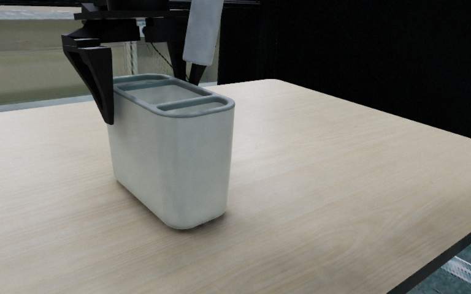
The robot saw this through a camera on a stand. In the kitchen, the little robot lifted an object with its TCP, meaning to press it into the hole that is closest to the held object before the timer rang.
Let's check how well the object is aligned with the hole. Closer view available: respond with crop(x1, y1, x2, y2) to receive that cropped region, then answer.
crop(130, 0, 320, 190)
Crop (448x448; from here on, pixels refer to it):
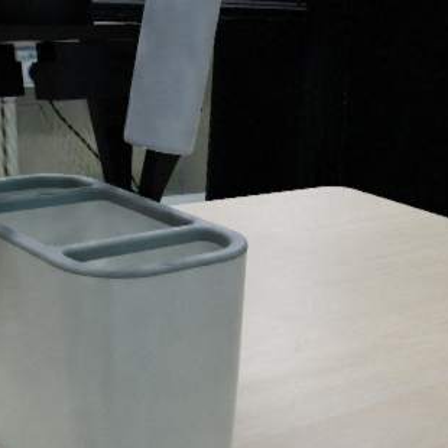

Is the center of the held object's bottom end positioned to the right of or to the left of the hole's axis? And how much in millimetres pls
Left, 0.5 mm

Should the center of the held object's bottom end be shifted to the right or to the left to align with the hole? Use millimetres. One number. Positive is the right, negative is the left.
0.5

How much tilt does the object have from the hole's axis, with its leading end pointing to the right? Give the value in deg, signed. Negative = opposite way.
-10

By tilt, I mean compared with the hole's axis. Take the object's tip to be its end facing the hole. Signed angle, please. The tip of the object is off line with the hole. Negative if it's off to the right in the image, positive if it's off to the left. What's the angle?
10°

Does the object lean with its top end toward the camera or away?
away

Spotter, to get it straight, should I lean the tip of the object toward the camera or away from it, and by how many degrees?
Away from the camera, 4°

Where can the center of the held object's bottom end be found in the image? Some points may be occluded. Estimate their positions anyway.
[157, 148]

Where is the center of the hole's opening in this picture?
[158, 246]

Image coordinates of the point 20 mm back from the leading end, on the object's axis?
[168, 89]

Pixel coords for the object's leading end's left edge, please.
[123, 140]

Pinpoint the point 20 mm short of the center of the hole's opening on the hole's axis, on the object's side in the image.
[158, 192]

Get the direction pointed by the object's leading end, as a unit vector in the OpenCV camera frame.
[-0.21, 0.93, 0.30]

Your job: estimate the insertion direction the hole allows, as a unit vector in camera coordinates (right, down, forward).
[-0.05, 0.92, 0.39]

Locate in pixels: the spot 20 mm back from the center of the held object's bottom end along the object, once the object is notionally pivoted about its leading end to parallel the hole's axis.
[158, 88]

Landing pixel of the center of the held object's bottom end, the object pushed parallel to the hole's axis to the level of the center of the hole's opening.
[156, 246]

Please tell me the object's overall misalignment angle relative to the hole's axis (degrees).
11°
